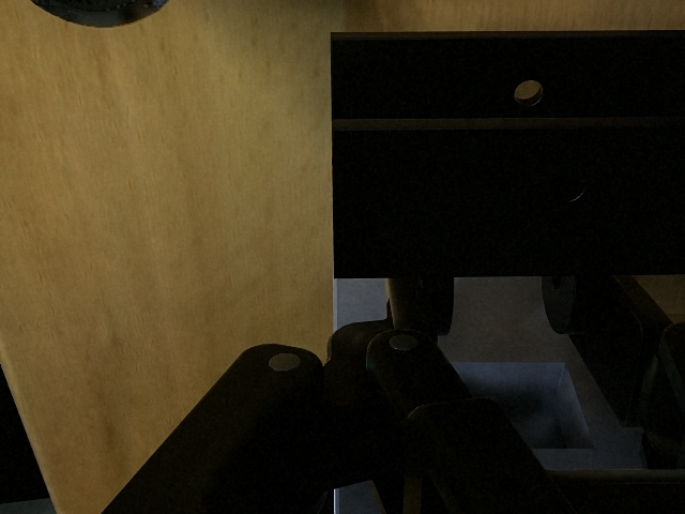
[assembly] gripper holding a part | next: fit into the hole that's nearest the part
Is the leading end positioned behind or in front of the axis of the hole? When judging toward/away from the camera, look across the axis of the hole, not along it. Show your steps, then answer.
Leading end at (493,317), hole at (496,402)
Gap along the axis ≈ 17.9 mm
Pushed straight in, it lands at (482,375)
Its miss has a component of 23.6 px away from the viewer
Scale that way ≈ 3.18 px/mm
Offset = 23.6 / 3.18 = 7.4 mm
Answer: behind
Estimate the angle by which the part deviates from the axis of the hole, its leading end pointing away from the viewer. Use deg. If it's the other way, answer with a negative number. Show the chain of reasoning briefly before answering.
If it were straight, the part would be seen about 50° from end-on
It's seen about 46° from end-on
Its back end leans 50 - 46 = 4° toward the viewer, so its leading end points away from the viewer
Answer: 4
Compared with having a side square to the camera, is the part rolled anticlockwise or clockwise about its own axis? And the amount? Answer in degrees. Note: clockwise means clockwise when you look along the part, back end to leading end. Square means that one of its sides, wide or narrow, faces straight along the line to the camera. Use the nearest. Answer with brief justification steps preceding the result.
Across its leading end, its midline runs from (410,318) to (576,316)
Square to the camera, that would run from (411,301) to (578,334)
So it's rolled about 17° anticlockwise
Answer: anticlockwise, 17 degrees
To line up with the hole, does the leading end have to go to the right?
yes
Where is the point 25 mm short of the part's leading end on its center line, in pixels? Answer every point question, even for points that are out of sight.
(510,227)
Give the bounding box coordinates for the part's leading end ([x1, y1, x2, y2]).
[408, 297, 583, 338]
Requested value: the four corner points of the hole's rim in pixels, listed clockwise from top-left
(408,362), (565,362), (595,448), (418,448)
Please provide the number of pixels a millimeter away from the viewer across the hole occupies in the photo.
3.3
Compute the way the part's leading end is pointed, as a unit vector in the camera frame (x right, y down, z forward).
[0.00, 0.76, 0.65]
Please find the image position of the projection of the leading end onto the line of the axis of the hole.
(508,344)
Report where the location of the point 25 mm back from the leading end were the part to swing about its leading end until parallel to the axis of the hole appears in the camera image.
(510,222)
